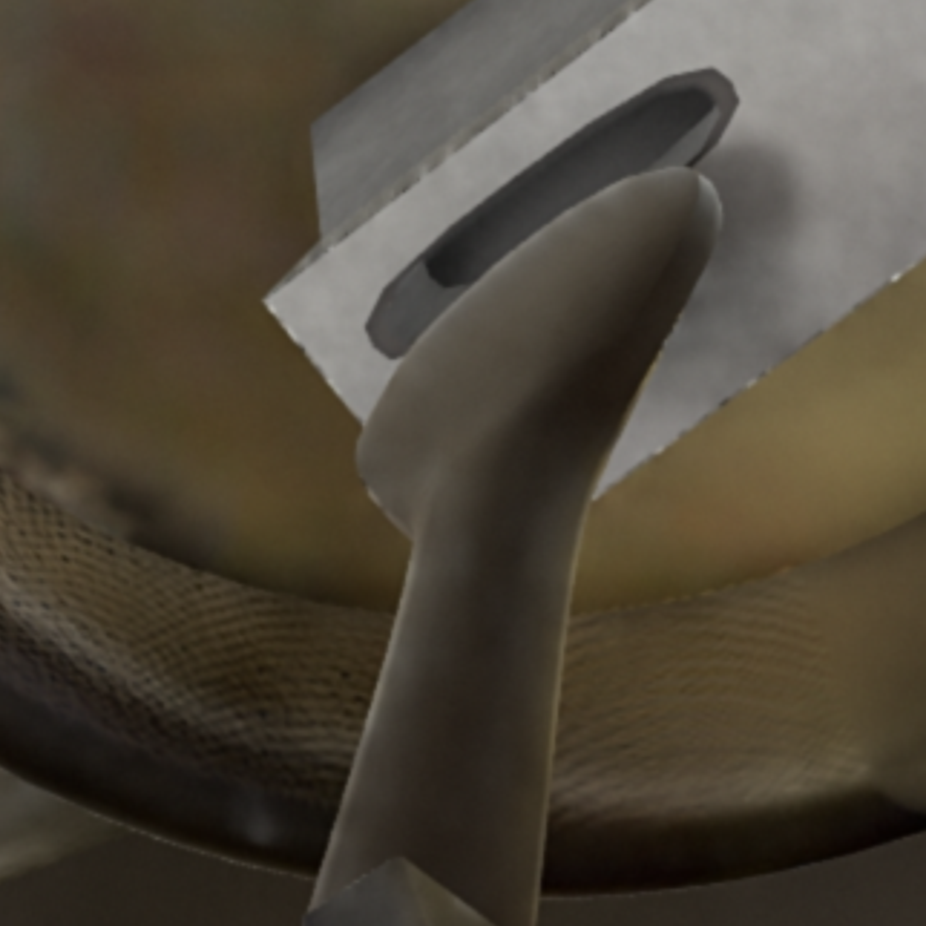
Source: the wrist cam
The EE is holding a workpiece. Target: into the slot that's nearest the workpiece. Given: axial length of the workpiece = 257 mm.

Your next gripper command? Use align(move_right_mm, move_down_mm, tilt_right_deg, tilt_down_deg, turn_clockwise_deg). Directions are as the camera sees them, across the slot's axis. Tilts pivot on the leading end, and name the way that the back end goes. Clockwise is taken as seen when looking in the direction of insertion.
align(-1.0, -2.2, -2, -3, 0)
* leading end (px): [554, 246]
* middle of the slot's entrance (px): [548, 216]
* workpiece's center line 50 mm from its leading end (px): [517, 400]
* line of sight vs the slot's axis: 12 degrees
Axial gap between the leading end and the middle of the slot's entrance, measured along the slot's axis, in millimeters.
Hard to tell from nearly end-on: roughly 0 to 24 mm. A look from the side would help.
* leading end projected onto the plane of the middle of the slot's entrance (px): [558, 238]
